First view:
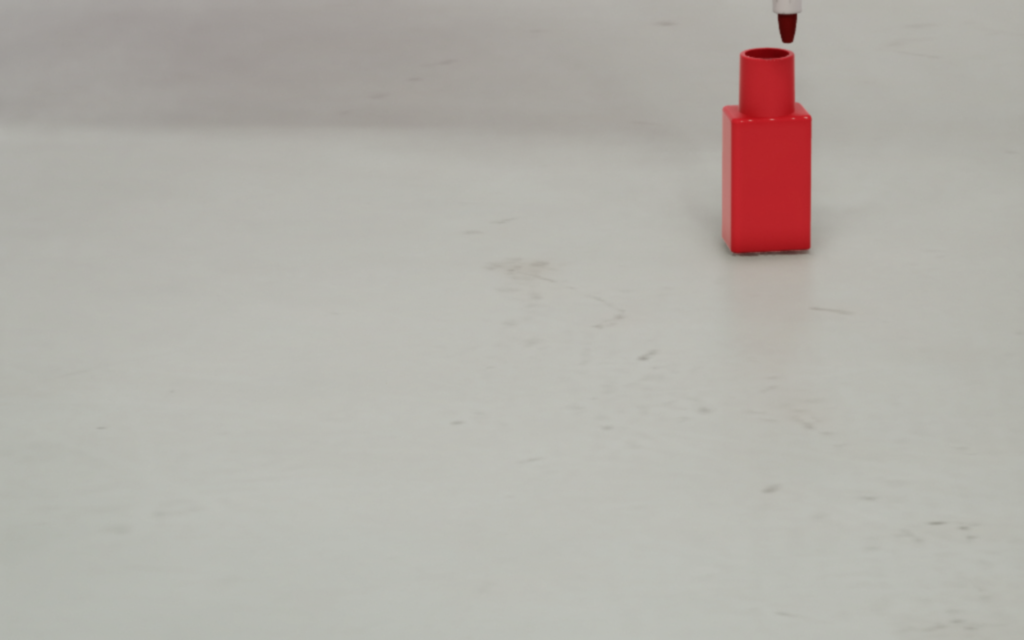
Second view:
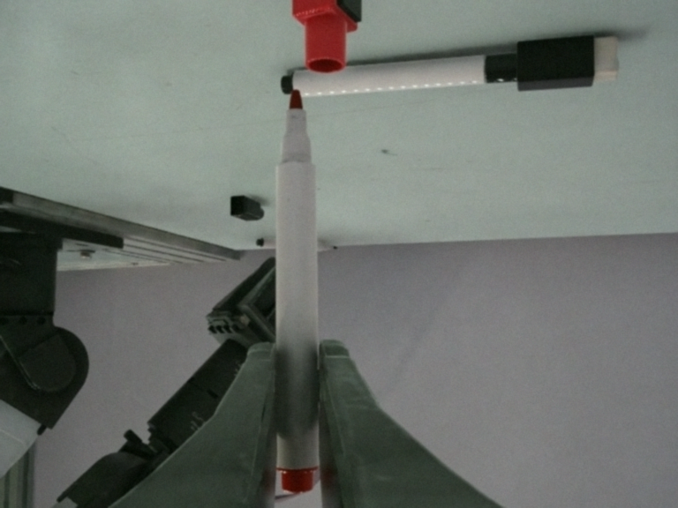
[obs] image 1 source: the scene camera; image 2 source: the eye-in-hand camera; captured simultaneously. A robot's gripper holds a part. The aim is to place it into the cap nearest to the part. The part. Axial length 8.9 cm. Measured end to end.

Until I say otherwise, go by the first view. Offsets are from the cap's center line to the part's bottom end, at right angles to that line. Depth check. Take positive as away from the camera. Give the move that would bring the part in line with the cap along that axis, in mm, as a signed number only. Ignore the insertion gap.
+8.2
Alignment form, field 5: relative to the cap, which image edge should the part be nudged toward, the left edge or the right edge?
Left edge
